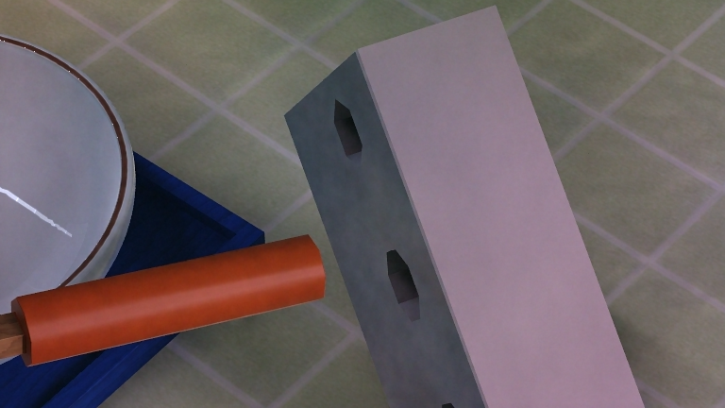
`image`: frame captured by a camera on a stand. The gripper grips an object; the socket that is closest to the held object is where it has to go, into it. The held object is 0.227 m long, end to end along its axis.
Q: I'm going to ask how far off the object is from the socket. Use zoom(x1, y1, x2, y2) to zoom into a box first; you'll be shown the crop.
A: zoom(100, 8, 500, 408)
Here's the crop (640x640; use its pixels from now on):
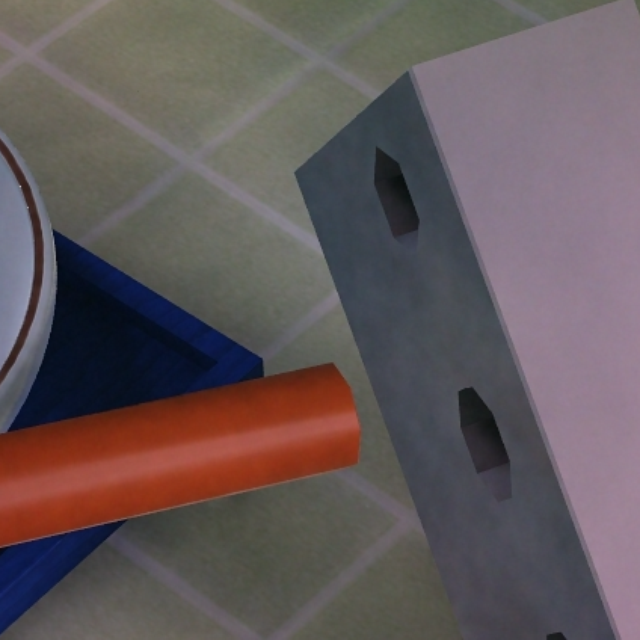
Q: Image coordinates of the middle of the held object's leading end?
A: (339, 415)
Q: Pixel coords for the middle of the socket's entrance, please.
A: (484, 444)
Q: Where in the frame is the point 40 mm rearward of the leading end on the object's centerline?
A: (93, 470)
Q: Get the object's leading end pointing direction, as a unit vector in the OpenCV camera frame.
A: [0.91, -0.19, 0.37]
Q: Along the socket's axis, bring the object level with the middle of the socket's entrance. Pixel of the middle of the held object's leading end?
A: (460, 373)
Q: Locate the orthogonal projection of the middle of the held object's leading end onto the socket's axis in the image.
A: (364, 487)
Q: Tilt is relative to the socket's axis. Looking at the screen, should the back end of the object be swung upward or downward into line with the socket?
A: downward
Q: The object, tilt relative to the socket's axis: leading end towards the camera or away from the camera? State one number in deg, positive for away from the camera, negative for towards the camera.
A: +5
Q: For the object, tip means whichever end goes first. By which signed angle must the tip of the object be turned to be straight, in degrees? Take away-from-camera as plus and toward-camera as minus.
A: -5°
